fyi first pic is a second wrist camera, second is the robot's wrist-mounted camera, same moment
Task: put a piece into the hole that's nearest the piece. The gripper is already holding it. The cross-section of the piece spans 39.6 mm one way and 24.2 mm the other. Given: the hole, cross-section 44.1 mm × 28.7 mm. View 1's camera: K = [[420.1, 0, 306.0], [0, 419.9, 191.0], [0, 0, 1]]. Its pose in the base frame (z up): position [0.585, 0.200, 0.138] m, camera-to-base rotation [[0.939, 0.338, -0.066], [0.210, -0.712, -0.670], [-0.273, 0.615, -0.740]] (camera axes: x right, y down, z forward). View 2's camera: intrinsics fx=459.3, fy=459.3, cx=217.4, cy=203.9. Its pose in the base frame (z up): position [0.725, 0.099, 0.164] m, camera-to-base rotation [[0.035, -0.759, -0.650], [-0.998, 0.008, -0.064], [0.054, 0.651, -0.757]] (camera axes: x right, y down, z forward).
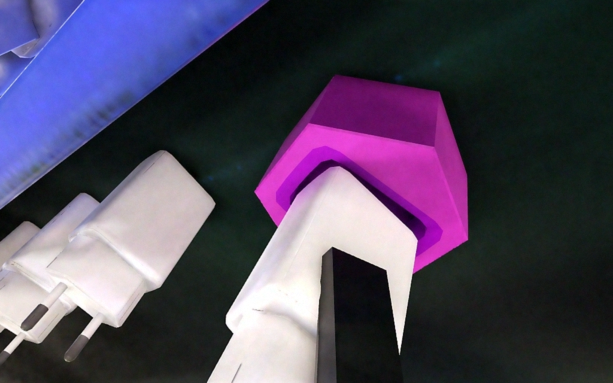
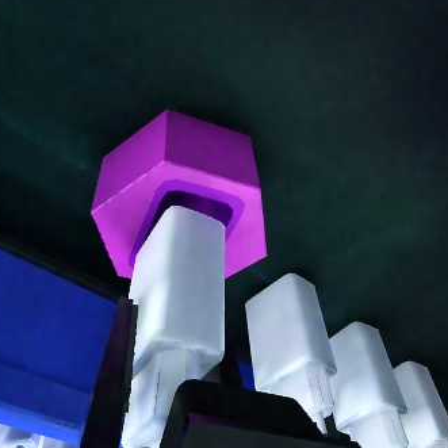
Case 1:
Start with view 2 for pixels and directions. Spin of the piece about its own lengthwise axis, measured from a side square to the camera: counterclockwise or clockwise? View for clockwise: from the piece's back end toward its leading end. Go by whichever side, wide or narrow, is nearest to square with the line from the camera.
Clockwise
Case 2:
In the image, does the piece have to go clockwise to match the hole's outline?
No.
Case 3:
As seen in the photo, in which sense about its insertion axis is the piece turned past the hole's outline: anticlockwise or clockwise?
clockwise
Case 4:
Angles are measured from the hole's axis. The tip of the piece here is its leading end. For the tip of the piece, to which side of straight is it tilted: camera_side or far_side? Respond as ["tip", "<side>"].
["tip", "camera_side"]
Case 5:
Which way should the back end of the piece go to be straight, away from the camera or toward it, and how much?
Toward the camera, 3 degrees.
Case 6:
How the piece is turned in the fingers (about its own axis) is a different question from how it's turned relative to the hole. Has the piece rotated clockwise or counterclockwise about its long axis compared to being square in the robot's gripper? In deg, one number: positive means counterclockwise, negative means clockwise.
-8
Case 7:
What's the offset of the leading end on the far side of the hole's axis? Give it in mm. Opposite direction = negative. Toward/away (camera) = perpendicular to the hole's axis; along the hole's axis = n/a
-0.1
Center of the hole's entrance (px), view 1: (355, 215)
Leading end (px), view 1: (356, 218)
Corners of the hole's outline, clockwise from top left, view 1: (327, 153), (434, 230), (379, 267), (283, 202)
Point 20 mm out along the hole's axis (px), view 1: (343, 258)
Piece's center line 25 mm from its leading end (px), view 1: (337, 270)
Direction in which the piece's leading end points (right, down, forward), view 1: [0.31, -0.55, 0.78]
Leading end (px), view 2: (178, 242)
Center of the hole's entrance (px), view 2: (183, 236)
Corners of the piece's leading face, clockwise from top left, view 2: (171, 199), (229, 222), (184, 278), (132, 260)
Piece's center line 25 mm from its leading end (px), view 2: (173, 294)
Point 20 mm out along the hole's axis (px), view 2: (183, 274)
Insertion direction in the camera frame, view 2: [-0.05, -0.65, 0.76]
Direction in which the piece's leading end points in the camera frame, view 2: [0.02, -0.69, 0.72]
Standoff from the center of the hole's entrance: 3.6 mm
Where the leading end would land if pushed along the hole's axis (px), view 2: (178, 236)
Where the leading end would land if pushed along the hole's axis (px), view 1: (358, 211)
